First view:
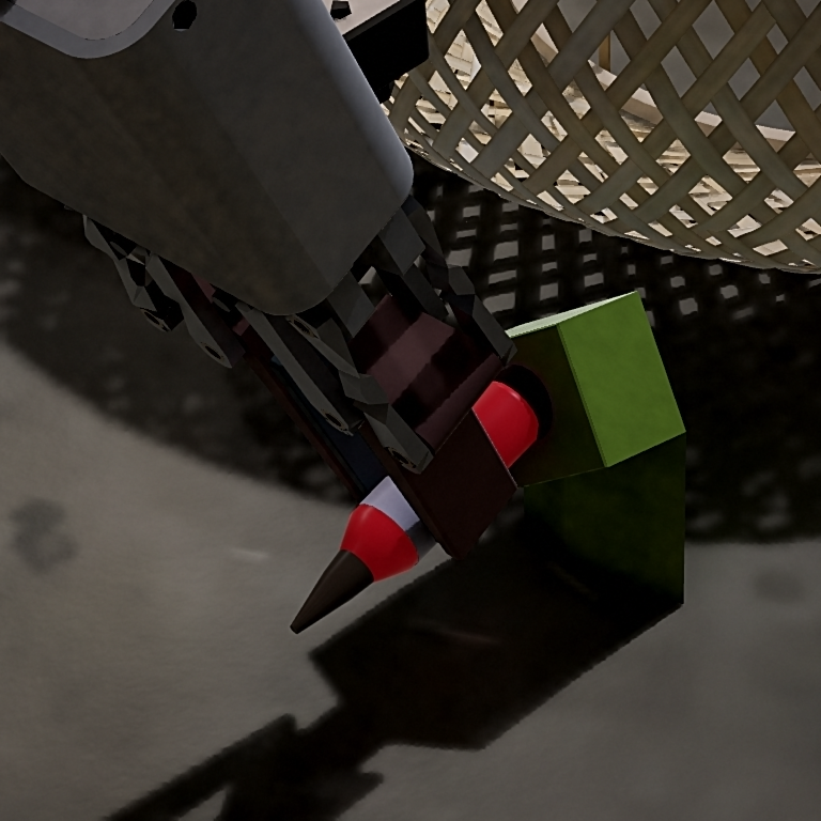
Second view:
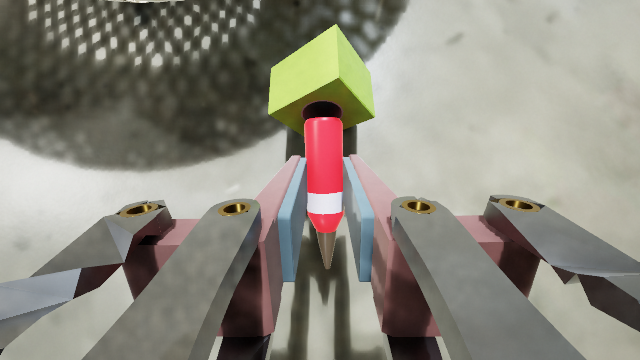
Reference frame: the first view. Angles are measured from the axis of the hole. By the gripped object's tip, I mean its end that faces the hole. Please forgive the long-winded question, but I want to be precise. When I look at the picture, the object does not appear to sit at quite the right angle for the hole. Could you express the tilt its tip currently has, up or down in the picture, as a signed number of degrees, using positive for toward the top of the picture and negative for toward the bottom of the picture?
+21°
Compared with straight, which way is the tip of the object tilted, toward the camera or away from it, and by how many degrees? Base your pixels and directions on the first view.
Toward the camera, 18°
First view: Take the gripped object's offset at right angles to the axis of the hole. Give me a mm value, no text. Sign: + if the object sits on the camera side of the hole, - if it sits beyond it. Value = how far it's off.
0.6
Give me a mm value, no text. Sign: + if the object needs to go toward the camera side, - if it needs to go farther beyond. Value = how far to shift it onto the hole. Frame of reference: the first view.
-0.6
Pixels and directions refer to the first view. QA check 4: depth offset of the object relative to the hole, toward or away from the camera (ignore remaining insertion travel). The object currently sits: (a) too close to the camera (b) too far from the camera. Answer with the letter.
a
